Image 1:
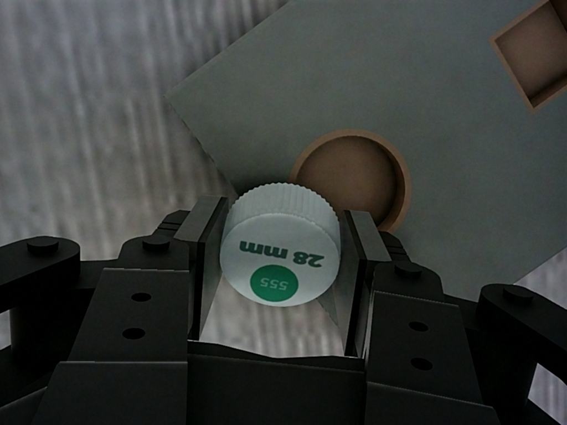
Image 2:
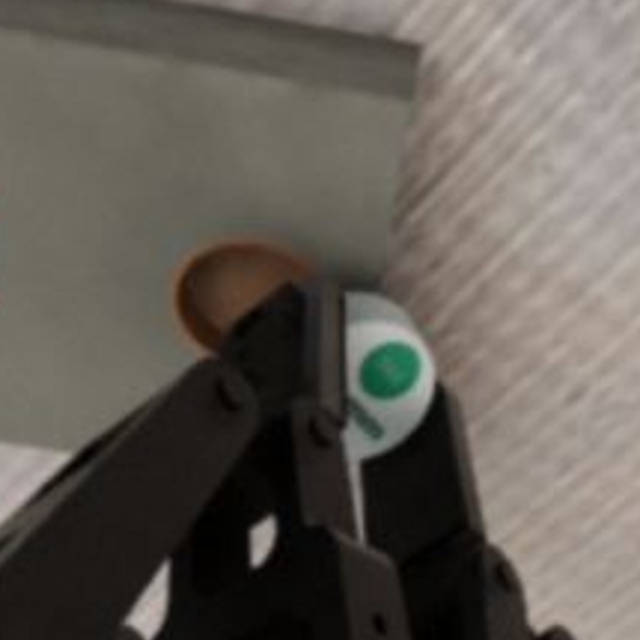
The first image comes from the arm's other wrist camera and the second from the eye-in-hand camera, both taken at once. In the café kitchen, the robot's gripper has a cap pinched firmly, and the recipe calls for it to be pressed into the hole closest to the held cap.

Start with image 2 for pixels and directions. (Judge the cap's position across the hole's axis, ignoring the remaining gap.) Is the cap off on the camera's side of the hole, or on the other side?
the other side
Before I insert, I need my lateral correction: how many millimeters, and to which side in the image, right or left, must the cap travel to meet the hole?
22 mm, left
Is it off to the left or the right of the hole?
right
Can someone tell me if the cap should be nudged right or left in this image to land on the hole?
It should be nudged left.
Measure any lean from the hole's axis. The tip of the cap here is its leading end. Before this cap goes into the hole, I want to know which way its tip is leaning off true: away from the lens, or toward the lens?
Away from the lens
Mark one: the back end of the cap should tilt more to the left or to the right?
left
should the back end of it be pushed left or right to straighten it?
left
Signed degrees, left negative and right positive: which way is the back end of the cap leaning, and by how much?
+17°
